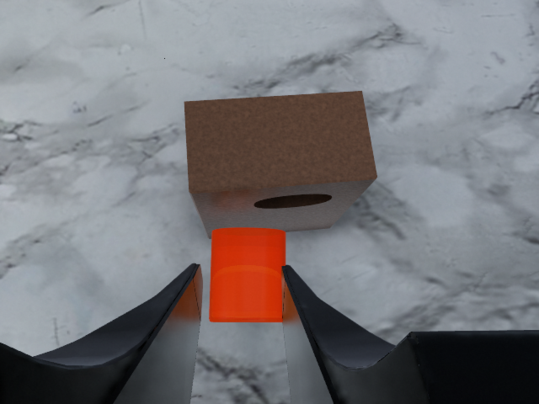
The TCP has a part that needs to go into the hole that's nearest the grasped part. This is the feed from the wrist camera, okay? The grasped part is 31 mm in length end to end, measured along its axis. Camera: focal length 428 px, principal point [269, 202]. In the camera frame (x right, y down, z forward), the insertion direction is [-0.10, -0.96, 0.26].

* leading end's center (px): [249, 231]
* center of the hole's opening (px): [293, 201]
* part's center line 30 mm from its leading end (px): [247, 319]
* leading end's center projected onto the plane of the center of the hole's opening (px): [246, 208]
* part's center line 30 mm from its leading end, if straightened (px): [256, 319]
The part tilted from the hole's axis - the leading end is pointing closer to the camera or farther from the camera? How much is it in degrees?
farther, 1 degree
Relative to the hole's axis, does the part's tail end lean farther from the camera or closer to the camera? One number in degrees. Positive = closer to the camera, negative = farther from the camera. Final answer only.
+1
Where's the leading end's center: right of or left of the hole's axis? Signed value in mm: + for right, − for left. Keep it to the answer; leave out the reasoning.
-17
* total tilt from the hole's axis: 6 degrees
